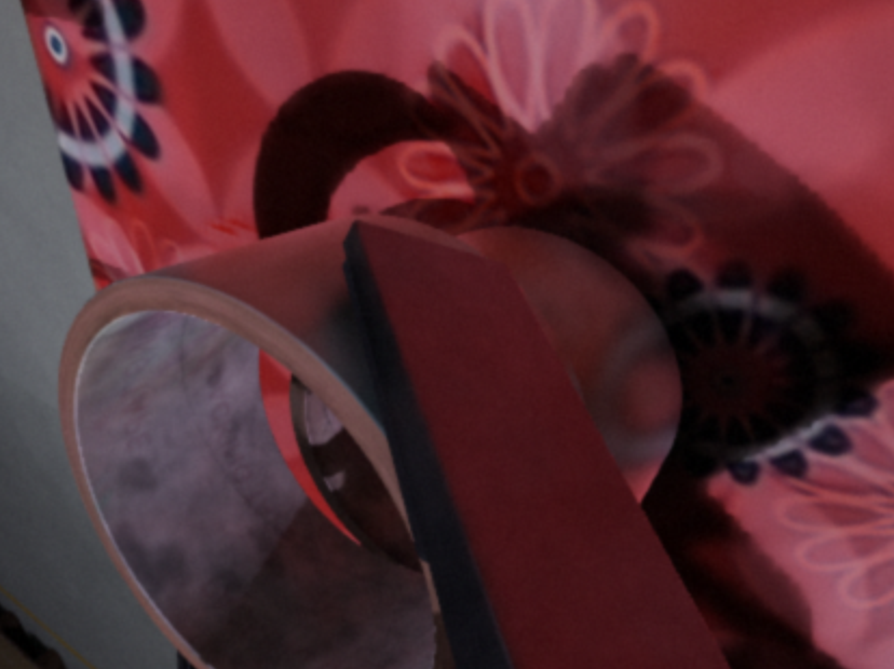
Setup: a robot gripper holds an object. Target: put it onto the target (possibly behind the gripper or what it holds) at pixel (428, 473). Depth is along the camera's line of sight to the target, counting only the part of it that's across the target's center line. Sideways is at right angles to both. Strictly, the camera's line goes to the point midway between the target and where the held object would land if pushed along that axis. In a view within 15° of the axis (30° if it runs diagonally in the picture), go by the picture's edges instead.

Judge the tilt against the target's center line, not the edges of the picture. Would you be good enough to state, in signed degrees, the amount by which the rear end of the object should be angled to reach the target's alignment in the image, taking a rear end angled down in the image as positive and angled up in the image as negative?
+3°

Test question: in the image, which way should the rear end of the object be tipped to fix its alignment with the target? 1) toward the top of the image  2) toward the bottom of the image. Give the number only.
2

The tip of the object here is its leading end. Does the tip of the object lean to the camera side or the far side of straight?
It leans to the far side, by 6°.

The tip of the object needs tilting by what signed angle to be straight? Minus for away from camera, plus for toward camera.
+6°

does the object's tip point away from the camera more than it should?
yes

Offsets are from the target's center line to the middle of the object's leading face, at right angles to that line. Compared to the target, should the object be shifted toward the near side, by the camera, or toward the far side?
Toward the far side, 12.9 mm.

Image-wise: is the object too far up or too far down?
Too far up

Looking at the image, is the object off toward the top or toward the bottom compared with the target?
It's off toward the top of the image.

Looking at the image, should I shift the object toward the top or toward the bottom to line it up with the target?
Shift it toward the bottom of the image.
